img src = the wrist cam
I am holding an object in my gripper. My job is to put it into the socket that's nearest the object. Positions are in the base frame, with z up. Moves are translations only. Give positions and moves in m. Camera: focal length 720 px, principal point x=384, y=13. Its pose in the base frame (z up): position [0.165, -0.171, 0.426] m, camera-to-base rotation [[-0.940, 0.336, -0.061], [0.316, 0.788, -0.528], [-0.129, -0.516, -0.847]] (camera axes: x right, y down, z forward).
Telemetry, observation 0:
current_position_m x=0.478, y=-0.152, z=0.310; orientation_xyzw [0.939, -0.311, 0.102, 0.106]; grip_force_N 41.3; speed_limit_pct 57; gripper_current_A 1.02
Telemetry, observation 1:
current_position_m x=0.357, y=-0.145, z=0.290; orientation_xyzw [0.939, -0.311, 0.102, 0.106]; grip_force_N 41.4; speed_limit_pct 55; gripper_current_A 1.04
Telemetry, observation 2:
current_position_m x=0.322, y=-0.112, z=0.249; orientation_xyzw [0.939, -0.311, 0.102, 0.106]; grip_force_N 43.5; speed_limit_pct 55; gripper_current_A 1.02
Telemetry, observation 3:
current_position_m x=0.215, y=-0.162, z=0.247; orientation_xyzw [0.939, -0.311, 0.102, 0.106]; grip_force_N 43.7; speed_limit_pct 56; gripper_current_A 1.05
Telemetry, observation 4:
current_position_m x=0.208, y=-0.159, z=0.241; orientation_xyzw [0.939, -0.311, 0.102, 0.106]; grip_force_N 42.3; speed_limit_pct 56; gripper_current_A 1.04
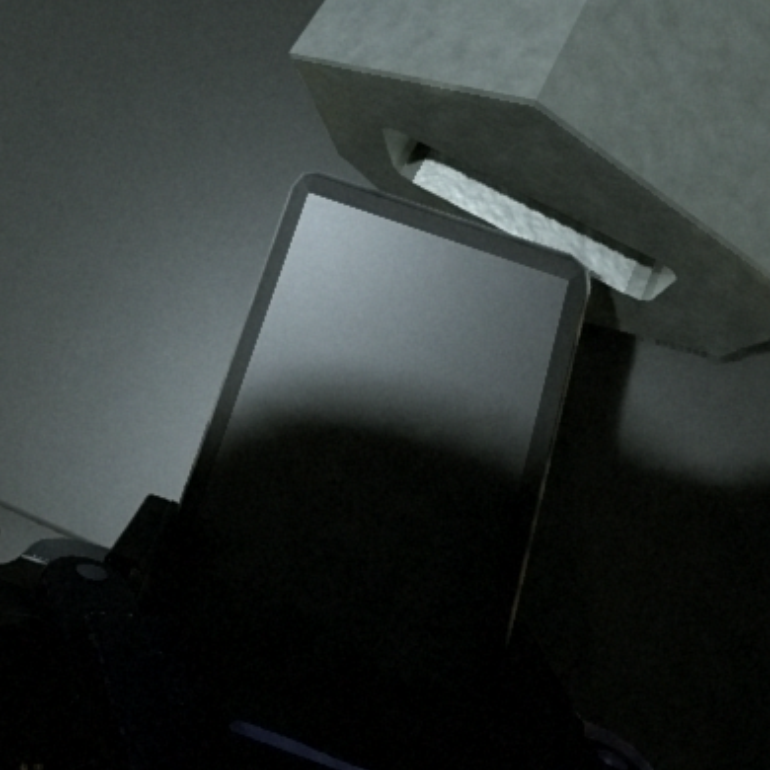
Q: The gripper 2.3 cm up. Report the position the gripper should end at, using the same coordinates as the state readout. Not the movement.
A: x=0.208, y=-0.159, z=0.264
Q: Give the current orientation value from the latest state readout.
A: [0.939, -0.311, 0.102, 0.106]
